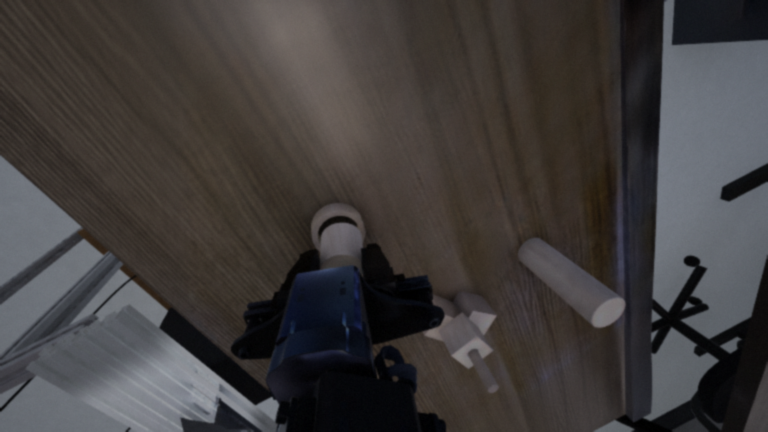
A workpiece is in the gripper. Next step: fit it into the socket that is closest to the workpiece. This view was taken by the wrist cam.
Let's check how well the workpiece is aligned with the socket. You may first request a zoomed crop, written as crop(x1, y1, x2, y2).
crop(300, 190, 400, 290)
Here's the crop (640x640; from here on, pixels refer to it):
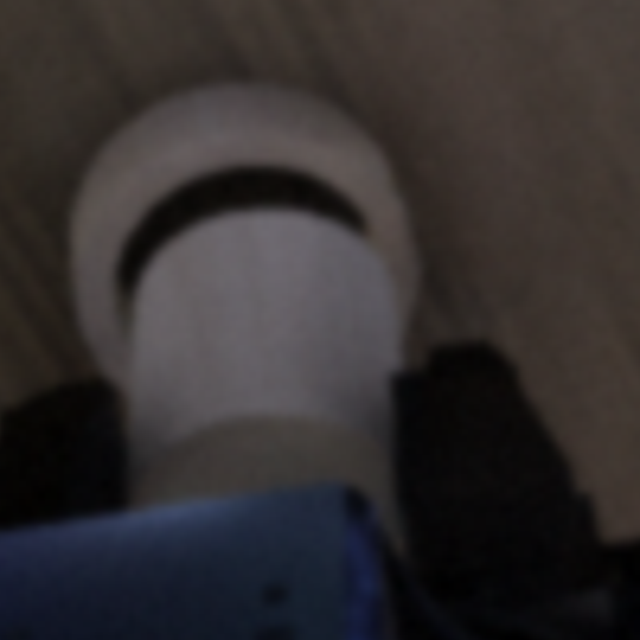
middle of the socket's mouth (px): [251, 288]
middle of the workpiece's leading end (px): [266, 305]
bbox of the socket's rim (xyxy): [114, 167, 383, 403]
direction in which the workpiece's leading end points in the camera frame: [-0.13, -0.63, 0.77]
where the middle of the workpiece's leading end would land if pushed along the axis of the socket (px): [253, 250]
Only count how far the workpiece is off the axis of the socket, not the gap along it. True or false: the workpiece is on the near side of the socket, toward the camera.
True
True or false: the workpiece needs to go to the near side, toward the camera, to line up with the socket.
False
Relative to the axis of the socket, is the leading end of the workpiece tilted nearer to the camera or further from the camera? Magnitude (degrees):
12° nearer
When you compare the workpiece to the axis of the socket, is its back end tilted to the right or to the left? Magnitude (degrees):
8° left
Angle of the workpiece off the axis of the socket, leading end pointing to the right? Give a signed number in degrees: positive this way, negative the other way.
8
